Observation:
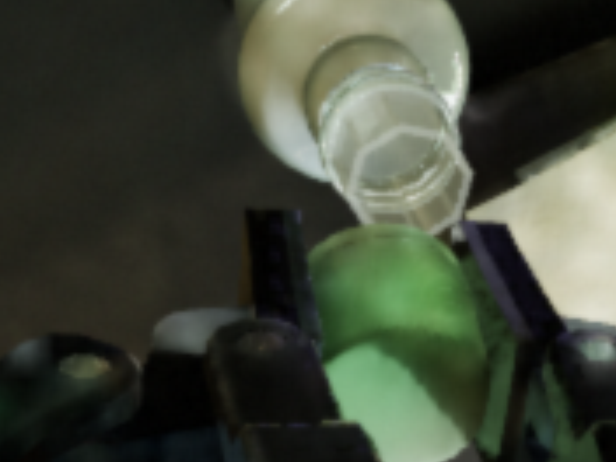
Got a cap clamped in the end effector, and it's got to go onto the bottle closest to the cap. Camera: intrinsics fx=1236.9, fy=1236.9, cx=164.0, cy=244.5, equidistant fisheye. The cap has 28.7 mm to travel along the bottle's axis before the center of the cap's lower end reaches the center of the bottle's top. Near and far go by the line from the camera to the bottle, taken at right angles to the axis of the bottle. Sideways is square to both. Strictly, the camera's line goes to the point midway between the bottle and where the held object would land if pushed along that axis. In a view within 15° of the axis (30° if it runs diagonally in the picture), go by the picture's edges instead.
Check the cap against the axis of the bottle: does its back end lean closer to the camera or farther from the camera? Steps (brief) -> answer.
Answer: If it were straight, the cap would be seen about 27° from end-on
It's seen about 37° from end-on
Its back end leans 37 - 27 = 10° farther from the camera, so its leading end points closer to the camera
Answer: farther

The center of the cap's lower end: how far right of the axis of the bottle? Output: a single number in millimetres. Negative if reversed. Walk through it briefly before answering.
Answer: Leading end at [376, 298], bottle at [409, 185]
Gap along the axis ≈ 28.7 mm
Pushed straight on, it lands at [350, 219]
Its miss has a component of 67.4 px left
Scale that way ≈ 6.3 px/mm
Offset = 67.4 / 6.3 = 10.7 mm
Answer: -10.7

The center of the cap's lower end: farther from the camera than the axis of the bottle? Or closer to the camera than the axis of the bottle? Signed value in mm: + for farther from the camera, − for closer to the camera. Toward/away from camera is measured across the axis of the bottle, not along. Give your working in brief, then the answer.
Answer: Leading end at [376, 298], bottle at [409, 185]
Gap along the axis ≈ 28.7 mm
Pushed straight on, it lands at [350, 219]
Its miss has a component of 9.5 px farther from the camera
Scale that way ≈ 5.82 px/mm
Offset = 9.5 / 5.82 = 1.6 mm
Answer: 1.6
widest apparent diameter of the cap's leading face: 180 px
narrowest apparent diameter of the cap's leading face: 143 px
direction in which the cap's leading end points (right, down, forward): [0.03, -0.56, 0.83]
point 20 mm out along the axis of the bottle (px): [433, 234]
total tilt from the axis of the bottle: 11°
